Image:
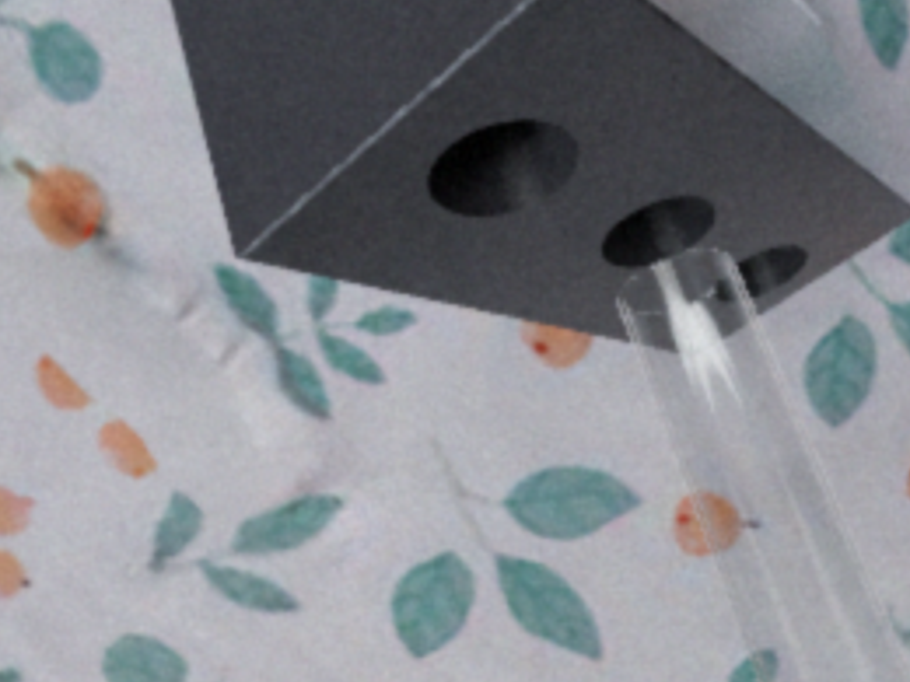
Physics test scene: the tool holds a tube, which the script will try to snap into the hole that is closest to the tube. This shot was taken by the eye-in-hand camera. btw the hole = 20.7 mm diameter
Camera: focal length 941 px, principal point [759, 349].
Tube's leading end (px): [676, 282]
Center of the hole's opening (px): [659, 233]
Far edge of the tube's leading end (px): [686, 305]
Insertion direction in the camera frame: [-0.39, -0.86, 0.33]
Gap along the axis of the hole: 13.2 mm
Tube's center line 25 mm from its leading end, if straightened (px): [736, 422]
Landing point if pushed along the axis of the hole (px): [646, 214]
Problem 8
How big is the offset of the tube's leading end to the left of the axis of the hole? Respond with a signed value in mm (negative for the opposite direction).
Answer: 0.7
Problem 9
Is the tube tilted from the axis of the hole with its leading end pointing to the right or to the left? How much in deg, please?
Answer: Right, 1°
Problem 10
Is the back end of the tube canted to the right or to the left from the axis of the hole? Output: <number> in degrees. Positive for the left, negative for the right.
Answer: 1
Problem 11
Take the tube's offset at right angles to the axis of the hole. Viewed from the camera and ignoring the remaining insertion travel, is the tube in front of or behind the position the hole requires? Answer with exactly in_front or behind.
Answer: in_front
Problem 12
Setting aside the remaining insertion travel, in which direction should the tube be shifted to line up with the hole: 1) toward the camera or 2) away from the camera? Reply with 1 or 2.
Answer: 2
